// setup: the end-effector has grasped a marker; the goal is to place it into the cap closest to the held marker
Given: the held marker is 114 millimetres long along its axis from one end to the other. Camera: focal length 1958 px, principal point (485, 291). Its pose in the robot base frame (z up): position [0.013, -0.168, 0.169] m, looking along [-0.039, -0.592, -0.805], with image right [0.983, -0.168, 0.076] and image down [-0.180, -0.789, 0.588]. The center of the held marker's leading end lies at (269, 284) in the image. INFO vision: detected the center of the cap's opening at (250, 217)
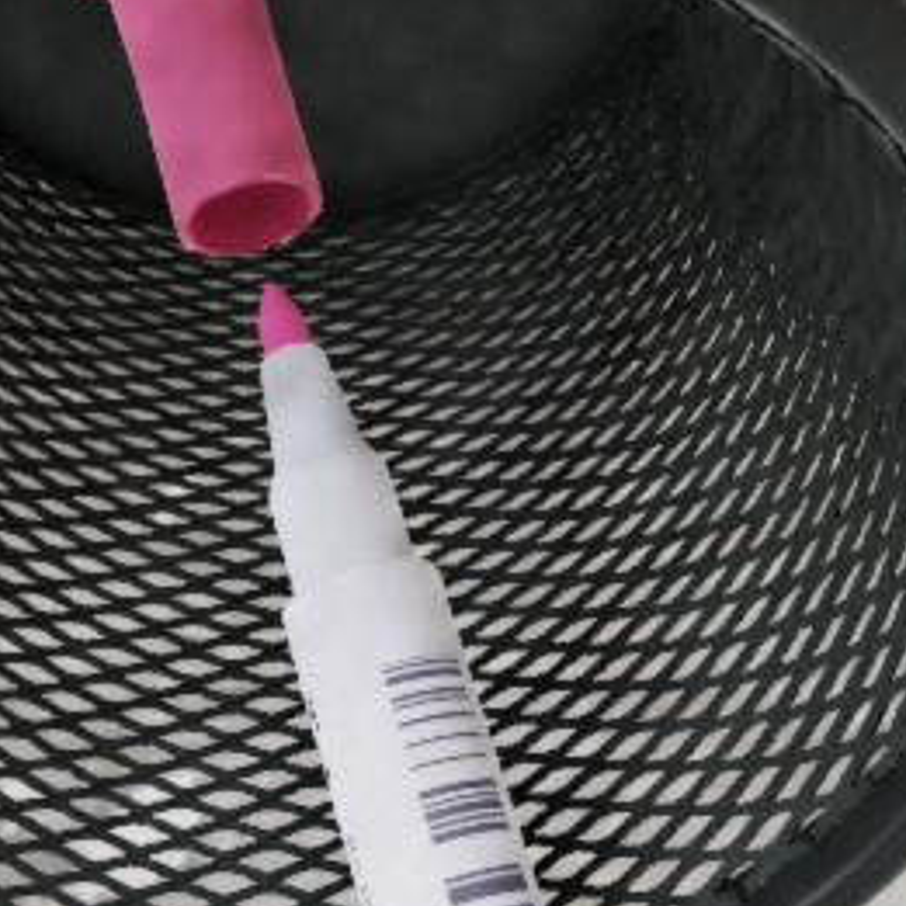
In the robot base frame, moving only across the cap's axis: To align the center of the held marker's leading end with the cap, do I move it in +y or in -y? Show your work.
Move right ≈ 0.0 mm, along [0.98, -0.01, -0.17]
Move away from the camera ≈ -1.6 mm, along [-0.09, -0.89, -0.45]
y: 0.0 × -0.01 + -1.6 × -0.89 = 1.4 mm
Final answer: +y
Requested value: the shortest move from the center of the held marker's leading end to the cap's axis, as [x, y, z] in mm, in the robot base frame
[0.1, 1.4, 0.7]
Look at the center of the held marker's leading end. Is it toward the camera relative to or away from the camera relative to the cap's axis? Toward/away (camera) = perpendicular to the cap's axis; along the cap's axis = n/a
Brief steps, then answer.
Leading end at (269, 284), cap at (250, 217)
Gap along the axis ≈ 4.9 mm
Pushed straight in, it lands at (253, 227)
Its miss has a component of 10.6 px away from the camera
Scale that way ≈ 6.85 px/mm
Offset = 10.6 / 6.85 = 1.5 mm
Final answer: away
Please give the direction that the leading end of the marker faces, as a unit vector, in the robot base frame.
[-0.16, 0.47, -0.87]
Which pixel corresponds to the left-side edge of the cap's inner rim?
(188, 234)
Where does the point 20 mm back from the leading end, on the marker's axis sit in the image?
(343, 536)
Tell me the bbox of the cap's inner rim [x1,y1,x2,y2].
[187, 180, 312, 252]
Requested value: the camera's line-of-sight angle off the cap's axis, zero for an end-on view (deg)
60 degrees
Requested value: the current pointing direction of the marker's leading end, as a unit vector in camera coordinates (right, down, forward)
[-0.30, -0.85, 0.43]
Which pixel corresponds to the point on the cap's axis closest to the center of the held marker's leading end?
(267, 274)
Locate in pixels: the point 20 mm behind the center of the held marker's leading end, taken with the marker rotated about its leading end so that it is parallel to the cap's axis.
(341, 536)
